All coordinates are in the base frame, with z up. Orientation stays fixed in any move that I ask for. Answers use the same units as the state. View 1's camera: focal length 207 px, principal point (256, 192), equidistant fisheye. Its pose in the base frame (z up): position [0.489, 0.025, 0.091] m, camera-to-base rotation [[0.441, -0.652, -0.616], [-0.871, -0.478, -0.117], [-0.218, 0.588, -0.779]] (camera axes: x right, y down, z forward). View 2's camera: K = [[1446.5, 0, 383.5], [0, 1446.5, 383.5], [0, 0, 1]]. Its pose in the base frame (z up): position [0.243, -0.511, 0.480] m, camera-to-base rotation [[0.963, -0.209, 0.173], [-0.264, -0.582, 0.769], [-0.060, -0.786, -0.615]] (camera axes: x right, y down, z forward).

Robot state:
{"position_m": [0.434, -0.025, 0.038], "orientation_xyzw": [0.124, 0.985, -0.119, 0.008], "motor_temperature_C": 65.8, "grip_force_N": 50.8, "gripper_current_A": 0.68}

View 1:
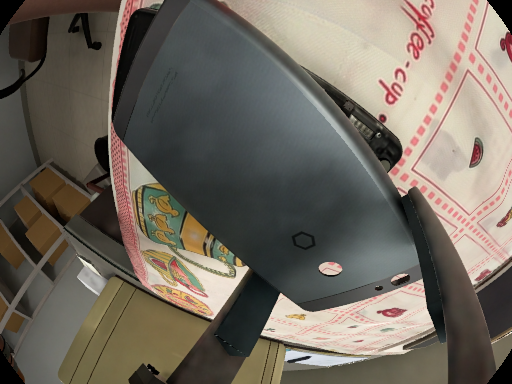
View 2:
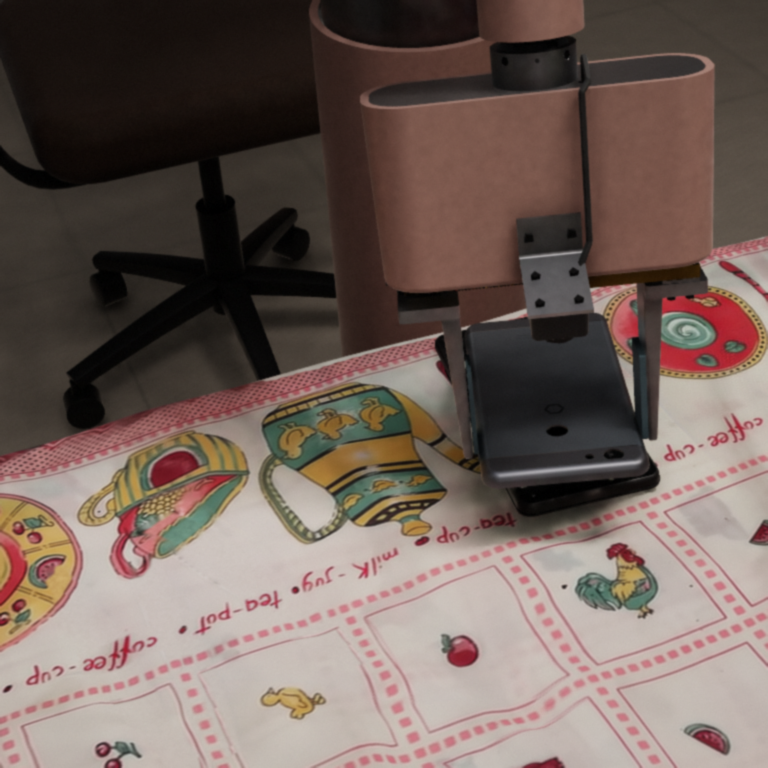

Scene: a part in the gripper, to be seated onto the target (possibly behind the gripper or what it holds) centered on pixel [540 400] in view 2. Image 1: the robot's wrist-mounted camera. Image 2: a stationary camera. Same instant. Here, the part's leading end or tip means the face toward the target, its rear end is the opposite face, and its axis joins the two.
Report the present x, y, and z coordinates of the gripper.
[0.434, -0.025, 0.038]

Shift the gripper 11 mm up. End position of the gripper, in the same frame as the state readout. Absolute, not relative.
[0.434, -0.025, 0.049]
